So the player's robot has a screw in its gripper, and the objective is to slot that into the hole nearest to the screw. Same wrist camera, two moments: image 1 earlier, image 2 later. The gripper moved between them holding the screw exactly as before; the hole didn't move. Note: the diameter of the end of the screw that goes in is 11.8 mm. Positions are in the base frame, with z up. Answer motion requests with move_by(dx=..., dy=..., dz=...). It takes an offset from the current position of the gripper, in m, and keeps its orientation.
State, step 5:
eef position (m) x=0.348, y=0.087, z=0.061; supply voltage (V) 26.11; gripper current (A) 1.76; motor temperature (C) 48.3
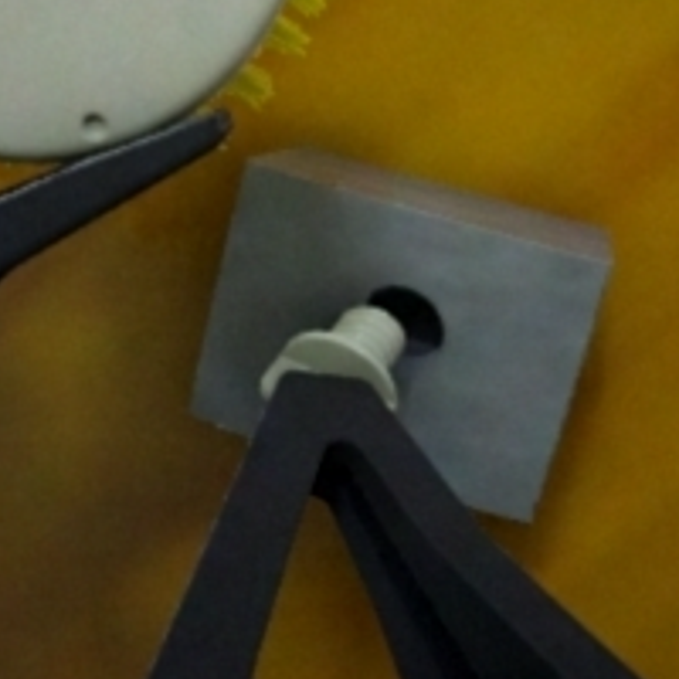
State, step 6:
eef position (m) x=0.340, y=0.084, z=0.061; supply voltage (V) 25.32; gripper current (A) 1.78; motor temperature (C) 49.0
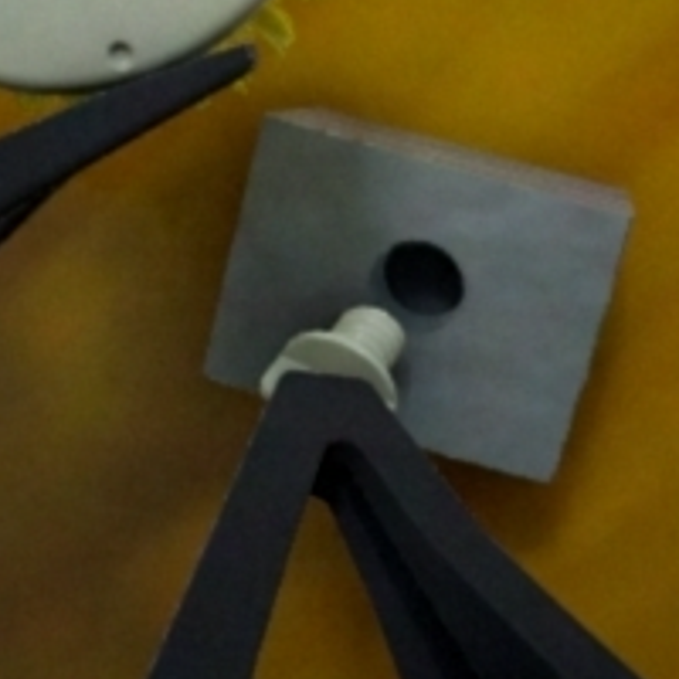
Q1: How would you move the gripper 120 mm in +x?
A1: move_by(dx=0.120, dy=0.000, dz=0.000)

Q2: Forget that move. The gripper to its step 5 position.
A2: move_by(dx=0.008, dy=0.003, dz=0.000)

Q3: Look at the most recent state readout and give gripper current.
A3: 1.78 A
